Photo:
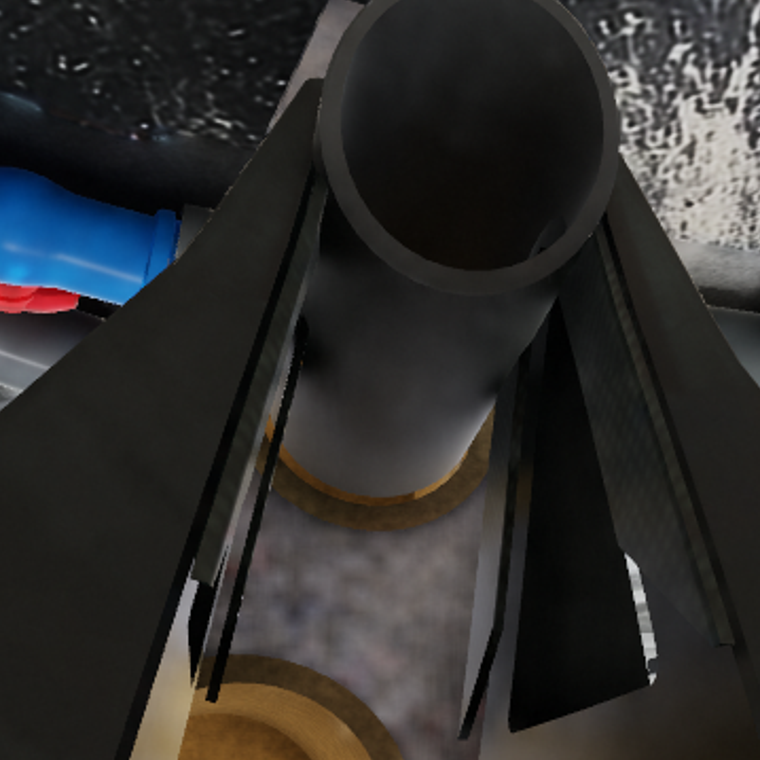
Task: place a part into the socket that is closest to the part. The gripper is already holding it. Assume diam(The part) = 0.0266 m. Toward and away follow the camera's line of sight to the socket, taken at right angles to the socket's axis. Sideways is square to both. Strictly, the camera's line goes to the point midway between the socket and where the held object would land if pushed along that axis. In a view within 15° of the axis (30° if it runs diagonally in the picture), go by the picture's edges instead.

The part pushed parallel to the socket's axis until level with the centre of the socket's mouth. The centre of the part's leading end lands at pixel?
[366, 413]
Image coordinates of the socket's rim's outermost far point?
[412, 321]
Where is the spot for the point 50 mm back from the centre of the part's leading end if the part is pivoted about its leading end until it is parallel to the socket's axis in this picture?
[502, 157]
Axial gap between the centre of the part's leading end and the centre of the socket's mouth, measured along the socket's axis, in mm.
3.9 mm
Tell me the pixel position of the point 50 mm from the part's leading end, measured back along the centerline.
[467, 144]
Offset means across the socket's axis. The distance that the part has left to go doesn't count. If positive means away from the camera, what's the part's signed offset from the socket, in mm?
-1.7 mm
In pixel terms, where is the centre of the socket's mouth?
[368, 401]
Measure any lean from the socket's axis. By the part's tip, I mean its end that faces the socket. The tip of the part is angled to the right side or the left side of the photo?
It is angled to the right side.
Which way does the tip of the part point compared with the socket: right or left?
Right
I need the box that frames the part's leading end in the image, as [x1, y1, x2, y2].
[268, 313, 475, 497]
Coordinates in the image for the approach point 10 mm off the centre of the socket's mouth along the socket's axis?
[387, 368]
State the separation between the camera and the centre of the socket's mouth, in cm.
13.1 cm
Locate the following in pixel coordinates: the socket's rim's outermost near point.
[319, 490]
